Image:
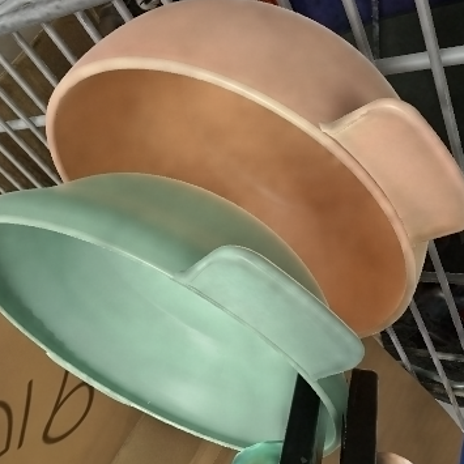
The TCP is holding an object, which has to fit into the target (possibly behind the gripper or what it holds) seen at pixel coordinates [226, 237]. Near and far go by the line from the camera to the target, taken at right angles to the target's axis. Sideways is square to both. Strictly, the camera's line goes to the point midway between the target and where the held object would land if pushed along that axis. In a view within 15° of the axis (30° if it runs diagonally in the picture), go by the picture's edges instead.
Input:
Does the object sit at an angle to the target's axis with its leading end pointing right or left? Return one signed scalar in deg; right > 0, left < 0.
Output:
1.5
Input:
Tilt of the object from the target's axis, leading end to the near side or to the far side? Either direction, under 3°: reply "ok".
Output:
ok
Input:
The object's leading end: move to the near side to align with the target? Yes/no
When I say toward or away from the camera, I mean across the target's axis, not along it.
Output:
Yes
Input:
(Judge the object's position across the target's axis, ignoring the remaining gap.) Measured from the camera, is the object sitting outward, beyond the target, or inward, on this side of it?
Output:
Outward
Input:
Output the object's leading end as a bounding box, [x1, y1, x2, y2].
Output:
[100, 172, 324, 339]
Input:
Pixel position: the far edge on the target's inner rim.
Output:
(191, 299)
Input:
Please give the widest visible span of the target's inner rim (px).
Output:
394 px
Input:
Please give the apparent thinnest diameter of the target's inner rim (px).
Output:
201 px
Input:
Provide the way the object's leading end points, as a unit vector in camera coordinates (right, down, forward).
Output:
[0.39, -0.81, 0.45]
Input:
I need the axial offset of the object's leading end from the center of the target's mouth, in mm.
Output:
6.0 mm
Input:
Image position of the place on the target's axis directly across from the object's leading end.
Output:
(218, 252)
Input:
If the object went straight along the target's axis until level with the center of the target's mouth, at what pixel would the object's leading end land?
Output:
(219, 254)
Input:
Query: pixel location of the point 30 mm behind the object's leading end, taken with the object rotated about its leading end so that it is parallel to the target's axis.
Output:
(167, 345)
